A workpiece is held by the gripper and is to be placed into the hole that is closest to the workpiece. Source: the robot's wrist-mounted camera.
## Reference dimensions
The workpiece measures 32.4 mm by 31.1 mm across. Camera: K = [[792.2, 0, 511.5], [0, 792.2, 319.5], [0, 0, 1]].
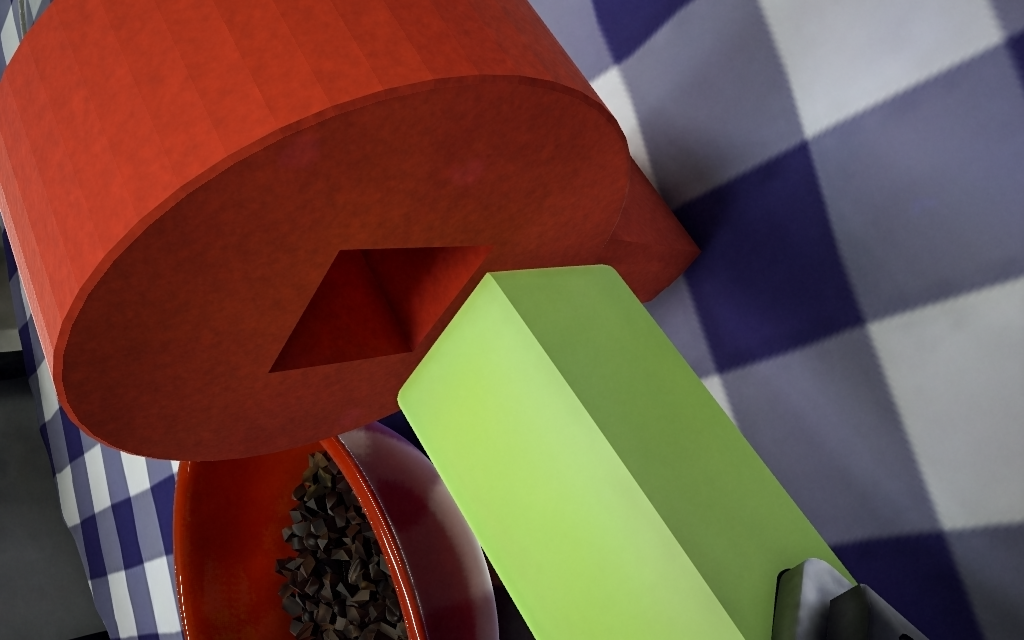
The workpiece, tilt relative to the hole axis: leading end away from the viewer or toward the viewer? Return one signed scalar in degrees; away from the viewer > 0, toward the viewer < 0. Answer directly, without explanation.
0
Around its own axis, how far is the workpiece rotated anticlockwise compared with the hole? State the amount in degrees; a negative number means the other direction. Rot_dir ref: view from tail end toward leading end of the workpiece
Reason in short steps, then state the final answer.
Across its leading end, its midline runs from (456, 375) to (548, 261)
Matched to the hole, that would run from (459, 374) to (545, 261)
So it's rolled about 3° clockwise
Final answer: -3
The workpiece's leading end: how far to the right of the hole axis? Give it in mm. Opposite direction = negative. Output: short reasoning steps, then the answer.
Leading end at (499, 321), hole at (381, 308)
Gap along the axis ≈ 11.9 mm
Pushed straight in, it lands at (468, 269)
Its miss has a component of 95.2 px to the right
Scale that way ≈ 5.66 px/mm
Offset = 95.2 / 5.66 = 16.8 mm
Final answer: 16.8
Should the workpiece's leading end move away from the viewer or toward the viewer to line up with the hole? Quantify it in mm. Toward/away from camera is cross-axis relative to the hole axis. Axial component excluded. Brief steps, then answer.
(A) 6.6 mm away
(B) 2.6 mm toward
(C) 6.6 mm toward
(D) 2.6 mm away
Leading end at (499, 321), hole at (381, 308)
Gap along the axis ≈ 11.9 mm
Pushed straight in, it lands at (468, 269)
Its miss has a component of 6.8 px away from the viewer
Scale that way ≈ 2.59 px/mm
Offset = 6.8 / 2.59 = 2.6 mm
Final answer: B
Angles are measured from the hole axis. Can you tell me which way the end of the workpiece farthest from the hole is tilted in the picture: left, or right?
Right
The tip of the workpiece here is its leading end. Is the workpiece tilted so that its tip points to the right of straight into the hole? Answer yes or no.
no
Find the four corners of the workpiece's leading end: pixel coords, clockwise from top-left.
(484, 266), (602, 258), (510, 363), (392, 388)
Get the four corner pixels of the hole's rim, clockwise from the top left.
(339, 250), (495, 244), (413, 351), (266, 373)
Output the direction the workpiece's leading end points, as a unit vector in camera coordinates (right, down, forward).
[-0.52, -0.76, 0.38]
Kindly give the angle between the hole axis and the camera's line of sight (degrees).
63
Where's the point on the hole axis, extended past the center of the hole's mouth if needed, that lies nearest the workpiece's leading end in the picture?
(410, 364)
